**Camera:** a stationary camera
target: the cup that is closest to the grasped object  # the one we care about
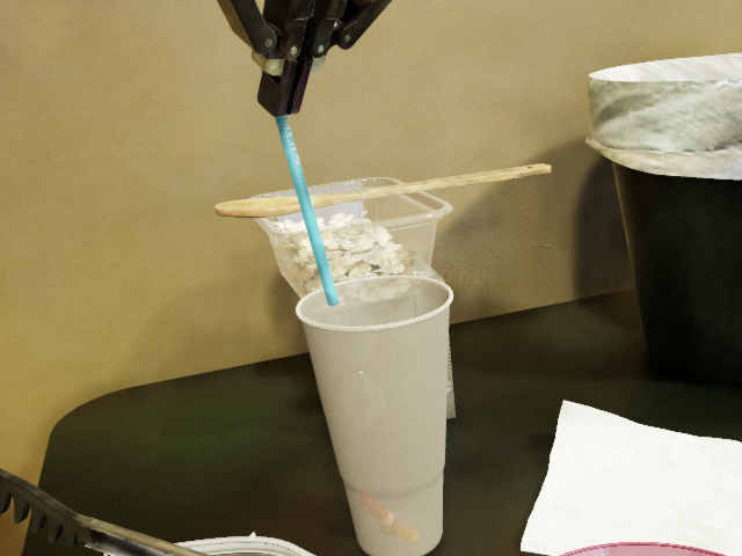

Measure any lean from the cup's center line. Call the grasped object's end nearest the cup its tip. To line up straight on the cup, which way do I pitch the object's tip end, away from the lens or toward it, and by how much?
Away from the lens, 16°

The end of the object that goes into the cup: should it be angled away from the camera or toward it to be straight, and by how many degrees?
Away from the camera, 16°

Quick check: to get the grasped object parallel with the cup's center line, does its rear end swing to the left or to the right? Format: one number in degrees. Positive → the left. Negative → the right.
-9

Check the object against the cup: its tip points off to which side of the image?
Right

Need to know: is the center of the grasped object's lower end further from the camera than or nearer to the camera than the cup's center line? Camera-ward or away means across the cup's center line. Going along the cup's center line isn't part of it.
nearer

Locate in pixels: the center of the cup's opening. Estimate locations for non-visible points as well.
(374, 298)

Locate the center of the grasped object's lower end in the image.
(334, 305)

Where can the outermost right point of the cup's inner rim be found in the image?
(448, 290)

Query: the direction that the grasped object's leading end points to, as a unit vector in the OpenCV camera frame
[0.27, 0.96, 0.02]

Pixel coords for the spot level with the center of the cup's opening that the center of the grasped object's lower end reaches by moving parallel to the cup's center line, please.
(334, 310)
